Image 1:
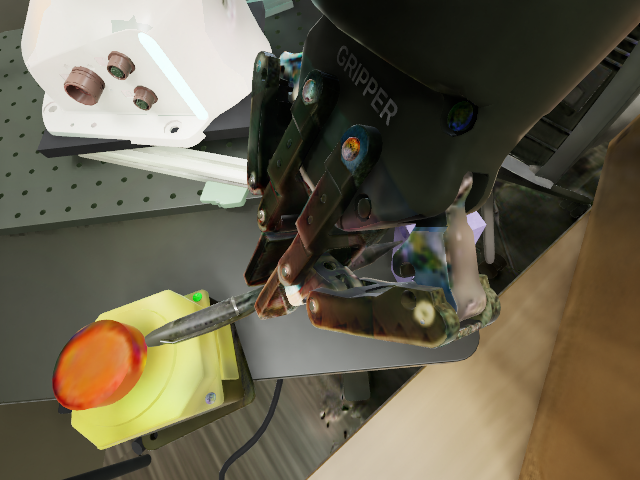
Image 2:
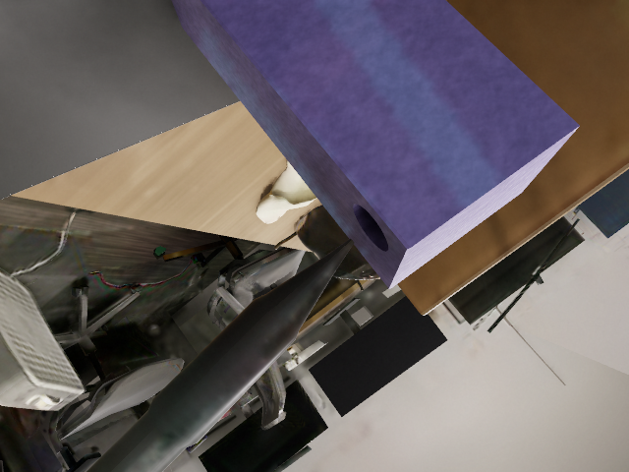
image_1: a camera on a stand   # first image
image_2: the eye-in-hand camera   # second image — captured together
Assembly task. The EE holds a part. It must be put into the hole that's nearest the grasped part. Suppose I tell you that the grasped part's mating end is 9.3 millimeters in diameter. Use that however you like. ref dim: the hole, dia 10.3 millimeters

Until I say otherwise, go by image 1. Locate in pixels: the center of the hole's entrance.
(402, 230)
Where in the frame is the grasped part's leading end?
(402, 241)
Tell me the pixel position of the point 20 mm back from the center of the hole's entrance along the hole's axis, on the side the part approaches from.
(370, 242)
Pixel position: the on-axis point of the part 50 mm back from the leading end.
(321, 272)
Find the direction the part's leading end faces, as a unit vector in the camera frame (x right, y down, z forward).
[0.92, -0.34, 0.21]
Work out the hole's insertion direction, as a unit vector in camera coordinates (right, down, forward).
[0.93, -0.36, 0.03]
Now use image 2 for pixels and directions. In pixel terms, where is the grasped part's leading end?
(352, 240)
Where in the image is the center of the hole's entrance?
(370, 227)
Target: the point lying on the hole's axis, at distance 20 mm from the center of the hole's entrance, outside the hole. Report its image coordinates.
(279, 291)
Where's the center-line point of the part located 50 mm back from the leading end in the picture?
(158, 437)
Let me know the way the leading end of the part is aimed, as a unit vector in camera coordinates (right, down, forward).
[0.70, -0.70, 0.15]
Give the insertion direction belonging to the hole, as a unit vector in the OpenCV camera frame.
[0.81, -0.56, 0.17]
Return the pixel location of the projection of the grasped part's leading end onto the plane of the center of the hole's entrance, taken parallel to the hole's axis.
(363, 232)
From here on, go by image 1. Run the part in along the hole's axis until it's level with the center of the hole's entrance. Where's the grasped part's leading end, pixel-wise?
(406, 239)
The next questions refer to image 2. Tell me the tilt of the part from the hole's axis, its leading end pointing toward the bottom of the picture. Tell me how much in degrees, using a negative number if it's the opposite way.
-10
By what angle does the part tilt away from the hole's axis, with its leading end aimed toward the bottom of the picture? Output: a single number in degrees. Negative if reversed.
-10
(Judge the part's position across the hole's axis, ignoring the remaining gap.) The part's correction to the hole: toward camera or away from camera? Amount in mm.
Toward camera, 5.9 mm.
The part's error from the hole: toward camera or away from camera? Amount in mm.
Away from camera, 5.9 mm.
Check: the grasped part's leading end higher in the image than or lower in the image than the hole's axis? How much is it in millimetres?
0.0 mm
